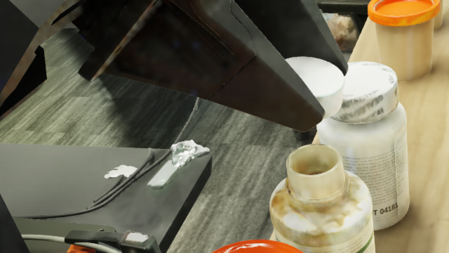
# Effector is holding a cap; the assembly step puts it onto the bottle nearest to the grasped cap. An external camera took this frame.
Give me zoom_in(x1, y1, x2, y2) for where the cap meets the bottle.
zoom_in(210, 30, 390, 210)
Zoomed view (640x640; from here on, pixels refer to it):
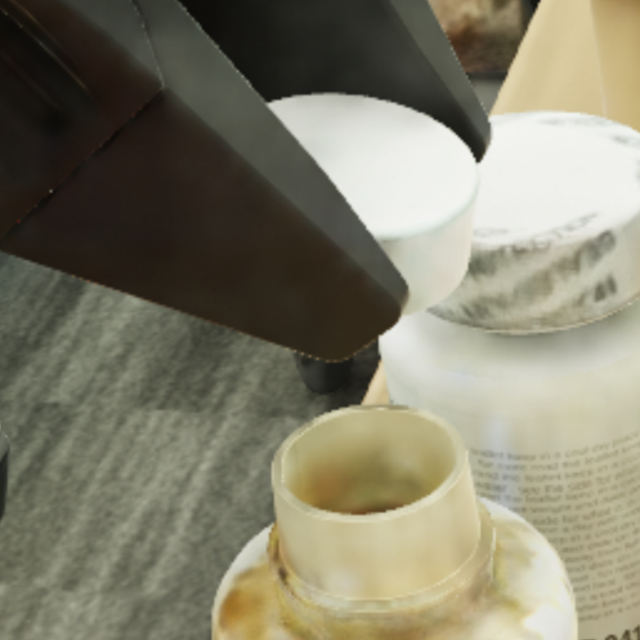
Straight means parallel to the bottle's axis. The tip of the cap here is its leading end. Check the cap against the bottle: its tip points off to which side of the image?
Left
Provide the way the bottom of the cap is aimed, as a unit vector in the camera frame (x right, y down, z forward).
[-0.04, 0.79, 0.62]
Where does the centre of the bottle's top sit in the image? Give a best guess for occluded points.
(367, 459)
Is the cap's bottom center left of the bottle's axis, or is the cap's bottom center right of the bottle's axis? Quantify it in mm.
0 mm
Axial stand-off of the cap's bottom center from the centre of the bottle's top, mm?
28 mm
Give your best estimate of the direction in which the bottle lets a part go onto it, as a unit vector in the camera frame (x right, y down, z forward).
[0.19, 0.83, 0.53]
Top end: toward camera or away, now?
toward
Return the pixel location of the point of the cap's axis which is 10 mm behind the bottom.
(348, 164)
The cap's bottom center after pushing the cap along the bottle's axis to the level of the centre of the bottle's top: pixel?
(367, 461)
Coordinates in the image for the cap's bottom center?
(336, 245)
